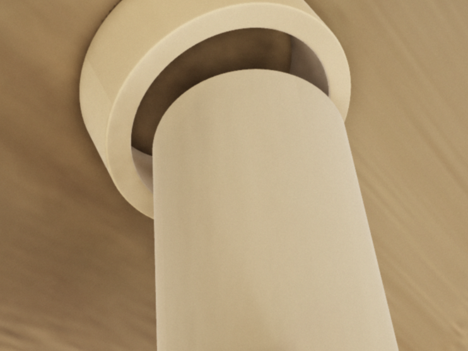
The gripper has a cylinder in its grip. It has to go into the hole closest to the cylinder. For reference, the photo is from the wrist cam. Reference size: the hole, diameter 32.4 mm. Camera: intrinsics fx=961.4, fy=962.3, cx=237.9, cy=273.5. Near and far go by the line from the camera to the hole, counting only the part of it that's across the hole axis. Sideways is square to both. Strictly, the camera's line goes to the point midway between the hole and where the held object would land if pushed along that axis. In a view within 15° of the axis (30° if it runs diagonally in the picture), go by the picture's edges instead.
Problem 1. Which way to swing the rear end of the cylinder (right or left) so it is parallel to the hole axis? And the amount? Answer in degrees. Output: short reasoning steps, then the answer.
Leading end at (249, 149)
30 mm back along its center line: (269, 298)
If it were straight, that would be at (339, 281)
The difference has a component of 67.3 px left
At about 7.77 px/mm, that's 67.3 / 7.77 = 8.7 mm
Its rear end leans asin(8.7 / 30) = 17° that way, so its leading end points right
=> right, 17°
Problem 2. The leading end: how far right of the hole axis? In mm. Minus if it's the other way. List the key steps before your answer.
Leading end at (249, 149), hole at (233, 125)
Gap along the axis ≈ 6.5 mm
Pushed straight in, it lands at (233, 125)
Its miss has a component of 0.1 px right
Scale that way ≈ 6.51 px/mm
Offset = 0.1 / 6.51 = 0.0 mm
=> 0.0
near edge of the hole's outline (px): (183, 52)
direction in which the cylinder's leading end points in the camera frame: [-0.07, -0.72, 0.69]
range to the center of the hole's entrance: 15.0 cm
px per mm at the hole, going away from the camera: 4.9
